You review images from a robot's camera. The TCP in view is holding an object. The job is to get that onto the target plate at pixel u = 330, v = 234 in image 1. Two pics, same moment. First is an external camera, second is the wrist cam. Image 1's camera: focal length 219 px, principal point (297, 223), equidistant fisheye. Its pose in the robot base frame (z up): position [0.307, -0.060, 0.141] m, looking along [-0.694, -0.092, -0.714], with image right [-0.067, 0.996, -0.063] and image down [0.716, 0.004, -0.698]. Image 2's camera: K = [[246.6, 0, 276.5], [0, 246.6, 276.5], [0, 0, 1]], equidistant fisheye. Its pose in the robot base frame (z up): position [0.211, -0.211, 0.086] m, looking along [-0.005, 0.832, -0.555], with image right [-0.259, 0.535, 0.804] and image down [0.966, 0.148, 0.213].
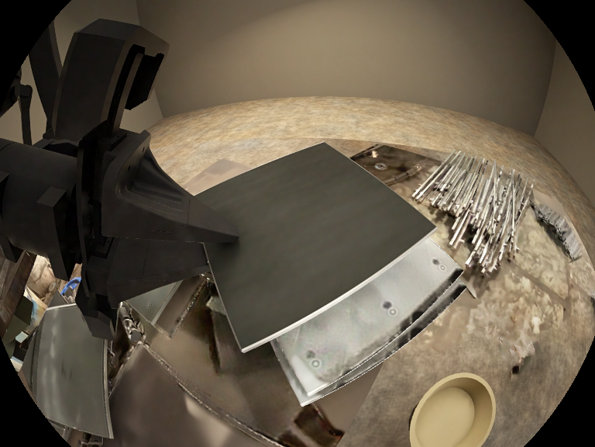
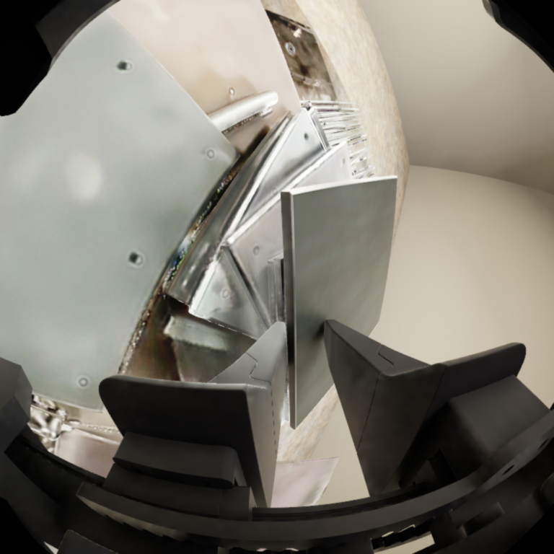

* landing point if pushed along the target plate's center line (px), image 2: (327, 283)
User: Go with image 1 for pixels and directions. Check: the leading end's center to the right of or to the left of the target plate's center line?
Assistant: left
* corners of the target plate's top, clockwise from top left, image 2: (279, 259), (368, 207), (360, 305), (289, 400)
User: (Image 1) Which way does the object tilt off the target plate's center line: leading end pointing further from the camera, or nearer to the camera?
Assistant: further
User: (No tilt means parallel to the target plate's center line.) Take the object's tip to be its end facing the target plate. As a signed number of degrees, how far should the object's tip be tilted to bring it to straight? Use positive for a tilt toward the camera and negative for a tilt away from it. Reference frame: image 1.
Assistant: +3°
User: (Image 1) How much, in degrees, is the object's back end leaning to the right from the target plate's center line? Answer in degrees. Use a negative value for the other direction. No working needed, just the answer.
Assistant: -3
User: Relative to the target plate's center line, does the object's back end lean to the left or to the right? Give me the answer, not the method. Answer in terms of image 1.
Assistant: left
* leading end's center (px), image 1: (297, 212)
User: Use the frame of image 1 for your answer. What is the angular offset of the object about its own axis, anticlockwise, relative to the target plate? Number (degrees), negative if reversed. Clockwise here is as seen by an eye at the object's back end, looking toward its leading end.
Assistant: 0
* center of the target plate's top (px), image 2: (337, 292)
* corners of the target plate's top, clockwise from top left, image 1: (223, 226), (355, 174), (436, 240), (278, 344)
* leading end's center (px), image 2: (353, 289)
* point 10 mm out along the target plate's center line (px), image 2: (351, 295)
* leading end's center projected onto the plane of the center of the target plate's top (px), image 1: (299, 230)
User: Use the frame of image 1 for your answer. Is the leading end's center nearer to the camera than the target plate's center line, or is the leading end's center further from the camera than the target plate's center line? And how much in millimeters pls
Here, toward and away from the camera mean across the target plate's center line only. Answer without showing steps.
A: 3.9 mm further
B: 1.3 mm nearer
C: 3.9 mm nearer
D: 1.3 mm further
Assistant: A
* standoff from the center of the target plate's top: 16.8 mm
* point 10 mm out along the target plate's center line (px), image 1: (331, 224)
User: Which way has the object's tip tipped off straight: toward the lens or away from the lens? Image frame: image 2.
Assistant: Away from the lens, by 3°.
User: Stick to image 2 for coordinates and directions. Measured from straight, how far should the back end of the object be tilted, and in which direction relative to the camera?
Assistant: 3°, away from the camera
